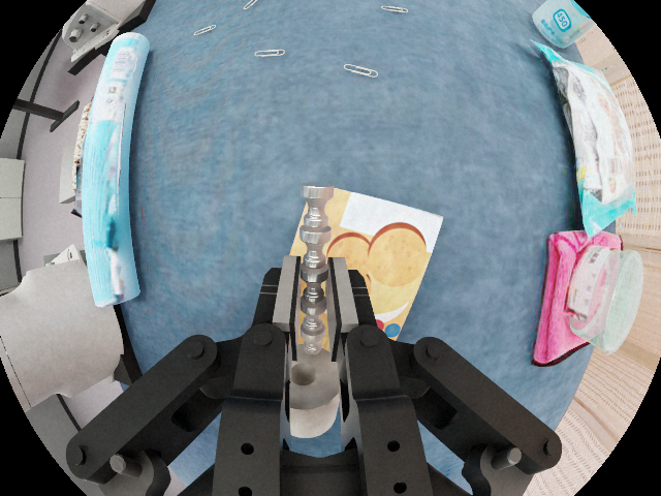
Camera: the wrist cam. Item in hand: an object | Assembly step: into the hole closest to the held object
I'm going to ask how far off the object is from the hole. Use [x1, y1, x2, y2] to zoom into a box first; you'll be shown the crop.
[230, 260, 370, 400]
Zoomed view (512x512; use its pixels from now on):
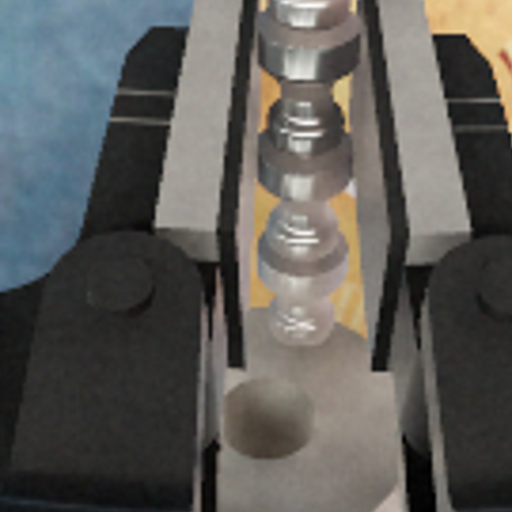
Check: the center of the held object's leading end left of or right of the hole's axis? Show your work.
Leading end at x=301, y=328, hole at x=267, y=417
Gap along the axis ≈ 4.2 mm
Pushed straight in, it lands at x=300, y=345
Its miss has a component of 34.9 px right
Scale that way ≈ 7.25 px/mm
Offset = 34.9 / 7.25 = 4.8 mm
Answer: right
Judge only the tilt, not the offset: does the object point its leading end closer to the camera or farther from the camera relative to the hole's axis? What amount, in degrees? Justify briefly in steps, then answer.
If it were straight, the object would be seen about 37° from end-on
It's seen about 42° from end-on
Its back end leans 42 - 37 = 5° farther from the camera, so its leading end points closer to the camera
Answer: closer, 5°
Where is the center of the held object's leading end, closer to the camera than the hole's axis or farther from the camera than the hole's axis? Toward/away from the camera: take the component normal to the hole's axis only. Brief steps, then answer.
Leading end at x=301, y=328, hole at x=267, y=417
Gap along the axis ≈ 4.2 mm
Pushed straight in, it lands at x=300, y=345
Its miss has a component of 72.3 px farther from the camera
Scale that way ≈ 5.8 px/mm
Offset = 72.3 / 5.8 = 12.5 mm
Answer: farther
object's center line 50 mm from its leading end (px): x=308, y=11
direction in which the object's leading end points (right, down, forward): [-0.06, 0.92, 0.39]
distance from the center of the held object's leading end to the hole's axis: 13.4 mm
